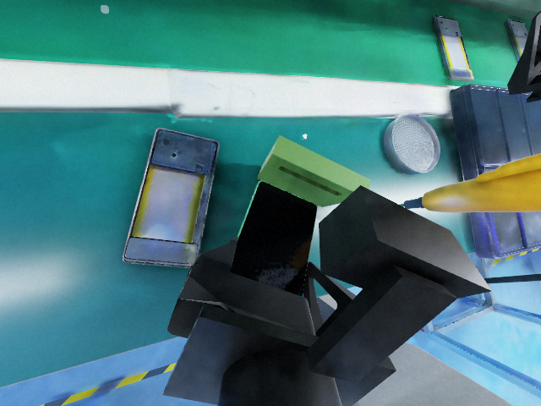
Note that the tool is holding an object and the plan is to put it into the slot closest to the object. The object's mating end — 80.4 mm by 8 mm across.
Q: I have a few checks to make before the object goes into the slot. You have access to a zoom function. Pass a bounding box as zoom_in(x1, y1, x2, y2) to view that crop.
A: zoom_in(200, 100, 400, 300)
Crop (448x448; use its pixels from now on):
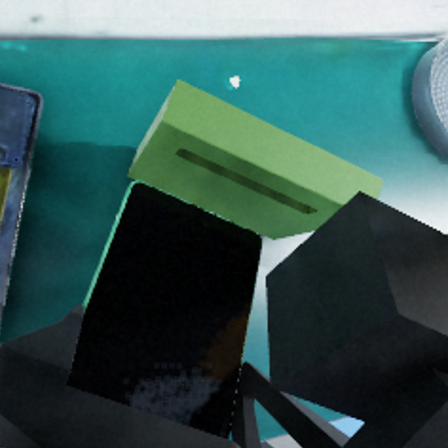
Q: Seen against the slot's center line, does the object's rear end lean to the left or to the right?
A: right
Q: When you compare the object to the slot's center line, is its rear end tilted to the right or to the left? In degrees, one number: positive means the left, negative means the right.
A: -4
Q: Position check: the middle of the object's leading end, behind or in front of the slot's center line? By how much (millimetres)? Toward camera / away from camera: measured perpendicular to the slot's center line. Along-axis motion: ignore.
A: Hard to tell from this view: somewhere between 3.0 mm in front and 8.0 mm behind. I'd look again from closer, or from another side.
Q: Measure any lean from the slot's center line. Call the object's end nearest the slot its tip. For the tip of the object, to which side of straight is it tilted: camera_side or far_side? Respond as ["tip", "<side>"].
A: ["tip", "far_side"]
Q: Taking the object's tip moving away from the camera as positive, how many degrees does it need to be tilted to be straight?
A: -15°
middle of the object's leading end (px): (198, 209)
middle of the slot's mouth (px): (247, 183)
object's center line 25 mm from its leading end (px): (187, 248)
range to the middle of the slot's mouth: 22.4 cm
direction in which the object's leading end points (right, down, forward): [0.27, -0.85, 0.46]
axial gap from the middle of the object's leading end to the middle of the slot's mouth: 21.4 mm
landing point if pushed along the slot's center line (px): (210, 174)
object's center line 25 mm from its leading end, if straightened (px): (183, 251)
